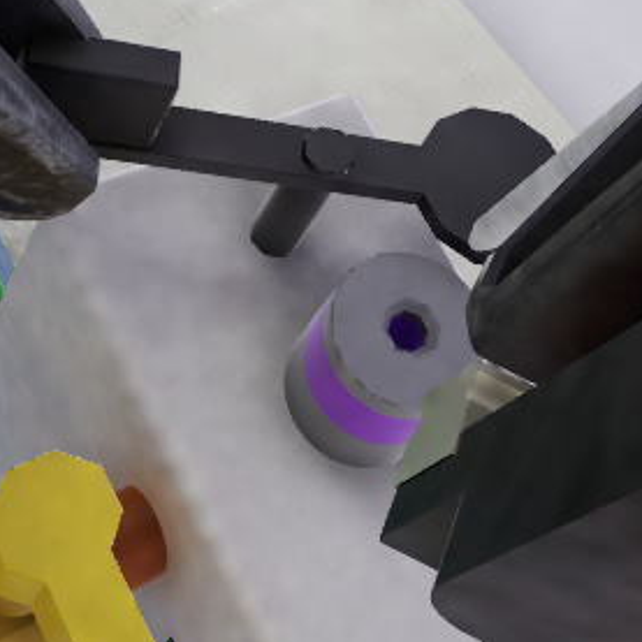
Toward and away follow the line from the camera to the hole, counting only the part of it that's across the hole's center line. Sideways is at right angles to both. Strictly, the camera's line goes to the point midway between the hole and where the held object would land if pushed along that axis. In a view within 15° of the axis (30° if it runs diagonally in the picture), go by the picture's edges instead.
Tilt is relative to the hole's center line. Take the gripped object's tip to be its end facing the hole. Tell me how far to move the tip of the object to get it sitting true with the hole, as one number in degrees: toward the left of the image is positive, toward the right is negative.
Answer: -6°
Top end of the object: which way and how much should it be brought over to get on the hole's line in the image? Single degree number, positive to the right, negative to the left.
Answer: -6°
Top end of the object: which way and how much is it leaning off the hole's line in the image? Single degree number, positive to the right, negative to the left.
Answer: 6°
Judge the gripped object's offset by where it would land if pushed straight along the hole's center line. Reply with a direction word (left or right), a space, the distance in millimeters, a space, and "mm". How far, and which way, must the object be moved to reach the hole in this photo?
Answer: right 1 mm
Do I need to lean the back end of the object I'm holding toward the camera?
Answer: No.
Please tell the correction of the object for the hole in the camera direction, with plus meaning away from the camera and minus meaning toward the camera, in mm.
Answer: +2 mm
